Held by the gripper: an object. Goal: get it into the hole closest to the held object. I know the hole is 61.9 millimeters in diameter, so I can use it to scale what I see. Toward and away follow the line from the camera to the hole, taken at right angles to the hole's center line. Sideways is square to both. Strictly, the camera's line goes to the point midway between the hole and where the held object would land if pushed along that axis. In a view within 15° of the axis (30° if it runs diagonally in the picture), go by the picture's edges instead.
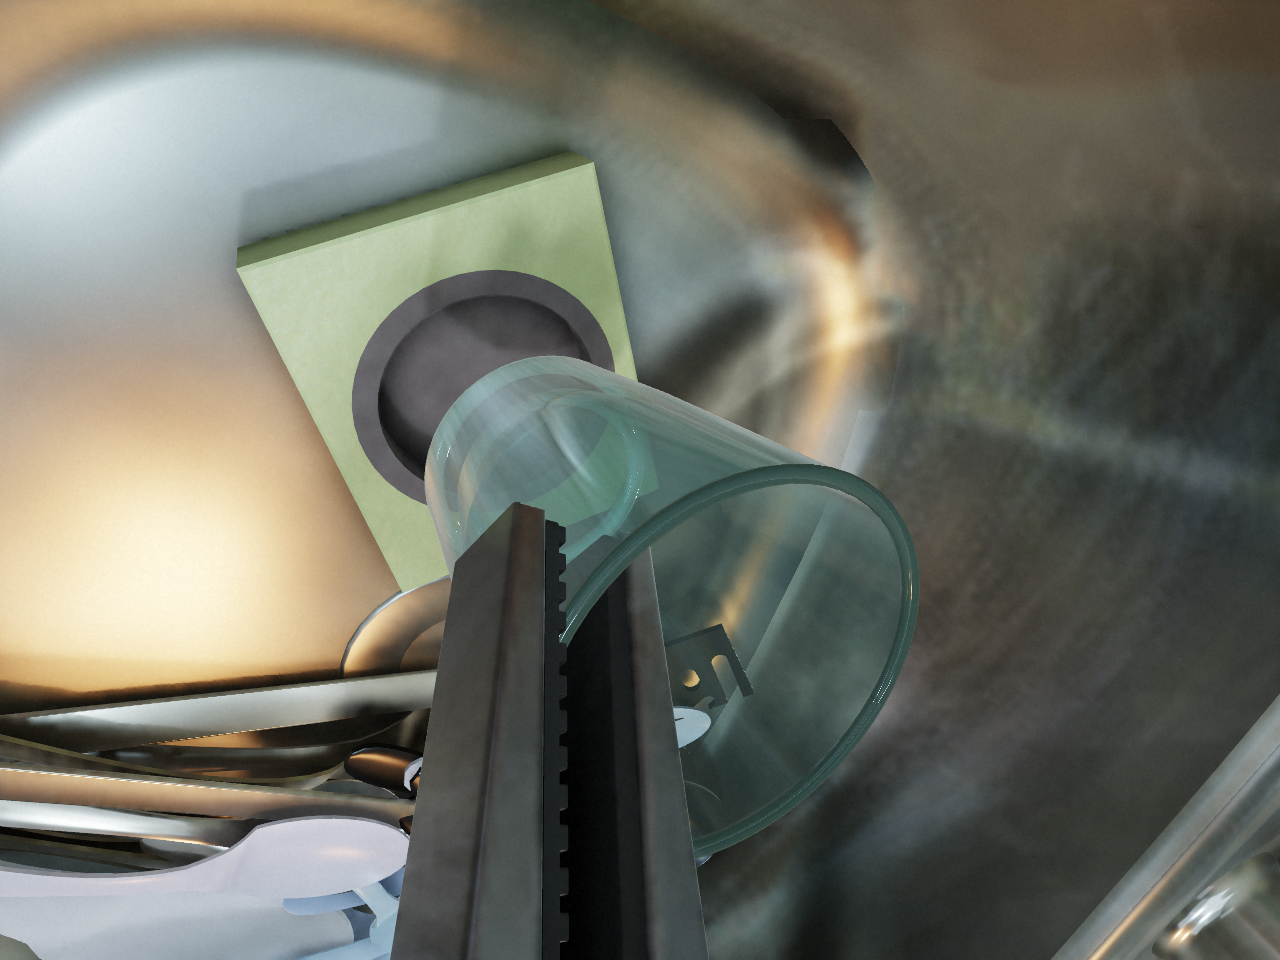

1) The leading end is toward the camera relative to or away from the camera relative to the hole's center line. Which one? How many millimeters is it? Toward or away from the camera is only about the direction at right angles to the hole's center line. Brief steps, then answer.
Leading end at (539, 466), hole at (492, 401)
Gap along the axis ≈ 34.4 mm
Pushed straight in, it lands at (505, 407)
Its miss has a component of 11.8 px away from the camera
Scale that way ≈ 3.11 px/mm
Offset = 11.8 / 3.11 = 3.8 mm
Answer: away, 3.8 mm
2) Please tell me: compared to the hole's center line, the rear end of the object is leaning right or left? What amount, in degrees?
right, 7°
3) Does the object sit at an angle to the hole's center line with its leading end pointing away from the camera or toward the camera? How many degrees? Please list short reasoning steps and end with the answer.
If it were straight, the object would be seen about 35° from end-on
It's seen about 30° from end-on
Its rear end leans 35 - 30 = 5° toward the camera, so its leading end points away from the camera
Answer: away, 5°
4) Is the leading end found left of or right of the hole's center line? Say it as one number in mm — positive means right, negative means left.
2.2
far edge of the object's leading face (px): (585, 545)
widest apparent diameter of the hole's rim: 221 px
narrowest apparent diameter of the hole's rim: 195 px
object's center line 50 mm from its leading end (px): (626, 559)
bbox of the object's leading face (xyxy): [423, 354, 640, 567]
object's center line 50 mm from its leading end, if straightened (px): (610, 588)
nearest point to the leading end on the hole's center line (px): (525, 460)
